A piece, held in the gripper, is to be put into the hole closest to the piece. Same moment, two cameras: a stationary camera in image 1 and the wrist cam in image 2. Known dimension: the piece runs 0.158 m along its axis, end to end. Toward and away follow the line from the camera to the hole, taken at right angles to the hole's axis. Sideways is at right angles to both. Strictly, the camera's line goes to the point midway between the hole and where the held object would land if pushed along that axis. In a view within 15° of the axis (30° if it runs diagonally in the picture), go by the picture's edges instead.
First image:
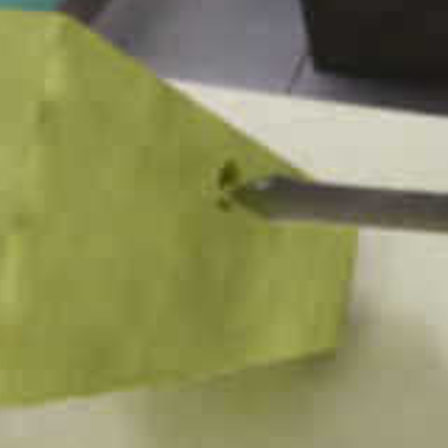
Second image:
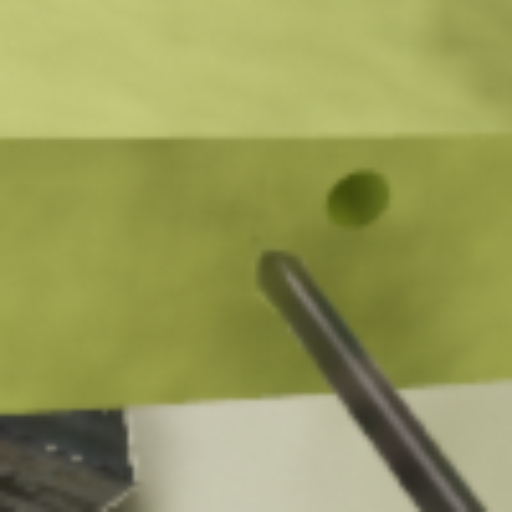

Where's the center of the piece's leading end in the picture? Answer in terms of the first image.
(205, 190)

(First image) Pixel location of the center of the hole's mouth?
(228, 186)

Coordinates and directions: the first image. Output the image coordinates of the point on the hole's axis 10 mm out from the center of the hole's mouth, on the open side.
(316, 199)

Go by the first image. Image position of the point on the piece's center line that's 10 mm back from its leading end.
(307, 201)

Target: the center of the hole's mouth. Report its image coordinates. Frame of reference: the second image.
(358, 199)

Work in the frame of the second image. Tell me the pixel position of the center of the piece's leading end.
(250, 233)

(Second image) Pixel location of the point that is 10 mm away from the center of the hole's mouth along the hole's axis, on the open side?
(402, 268)

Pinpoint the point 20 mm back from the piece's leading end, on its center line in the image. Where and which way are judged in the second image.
(352, 373)

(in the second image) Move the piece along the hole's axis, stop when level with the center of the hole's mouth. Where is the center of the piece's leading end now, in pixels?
(243, 220)

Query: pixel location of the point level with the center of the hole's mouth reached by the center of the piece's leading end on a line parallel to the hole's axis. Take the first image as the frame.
(187, 187)

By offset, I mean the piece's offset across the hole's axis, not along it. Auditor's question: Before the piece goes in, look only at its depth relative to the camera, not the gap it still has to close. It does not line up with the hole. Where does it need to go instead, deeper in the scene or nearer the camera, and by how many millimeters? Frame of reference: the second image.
Deeper in the scene, 4.6 mm

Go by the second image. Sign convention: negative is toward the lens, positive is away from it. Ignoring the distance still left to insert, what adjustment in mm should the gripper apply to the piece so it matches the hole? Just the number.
4.6

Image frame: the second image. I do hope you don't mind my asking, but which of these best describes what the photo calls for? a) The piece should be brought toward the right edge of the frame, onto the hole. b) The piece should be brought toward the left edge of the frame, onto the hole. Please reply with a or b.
a

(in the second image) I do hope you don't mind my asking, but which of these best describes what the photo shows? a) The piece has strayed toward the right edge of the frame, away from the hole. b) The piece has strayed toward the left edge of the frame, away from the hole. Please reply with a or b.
b

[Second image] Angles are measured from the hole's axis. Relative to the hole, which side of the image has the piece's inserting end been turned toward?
Left

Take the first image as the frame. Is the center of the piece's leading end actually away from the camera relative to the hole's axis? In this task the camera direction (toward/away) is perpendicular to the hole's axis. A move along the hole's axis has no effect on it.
no

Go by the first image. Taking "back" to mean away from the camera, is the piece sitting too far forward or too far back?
too far forward
